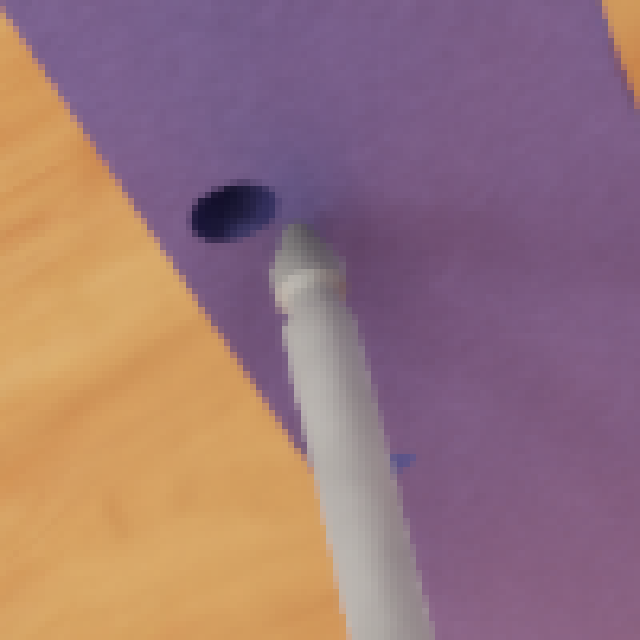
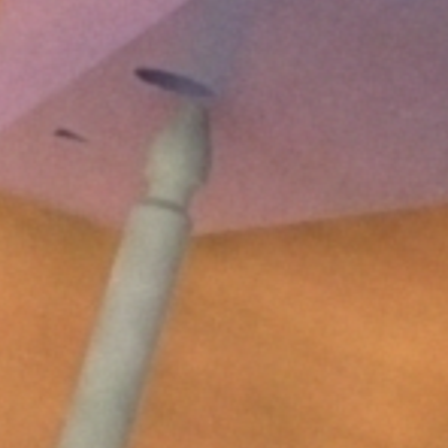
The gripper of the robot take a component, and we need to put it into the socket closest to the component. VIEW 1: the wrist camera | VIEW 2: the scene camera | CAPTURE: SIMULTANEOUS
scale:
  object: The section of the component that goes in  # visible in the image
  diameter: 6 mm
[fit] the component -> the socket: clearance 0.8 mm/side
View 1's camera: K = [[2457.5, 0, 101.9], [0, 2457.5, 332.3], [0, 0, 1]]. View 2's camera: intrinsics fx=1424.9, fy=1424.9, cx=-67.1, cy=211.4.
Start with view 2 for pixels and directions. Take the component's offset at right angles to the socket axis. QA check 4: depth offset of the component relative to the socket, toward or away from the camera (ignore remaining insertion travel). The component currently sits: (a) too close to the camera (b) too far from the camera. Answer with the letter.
b
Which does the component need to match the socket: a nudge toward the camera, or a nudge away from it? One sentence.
It needs a nudge toward the camera.
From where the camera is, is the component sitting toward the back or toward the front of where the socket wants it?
back
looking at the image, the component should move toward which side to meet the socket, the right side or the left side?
the left side
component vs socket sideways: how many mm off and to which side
2.7 mm, right
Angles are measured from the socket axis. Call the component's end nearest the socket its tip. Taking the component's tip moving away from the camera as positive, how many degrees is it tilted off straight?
8°
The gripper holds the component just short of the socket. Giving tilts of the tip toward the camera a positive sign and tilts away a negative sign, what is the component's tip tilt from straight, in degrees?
-8°
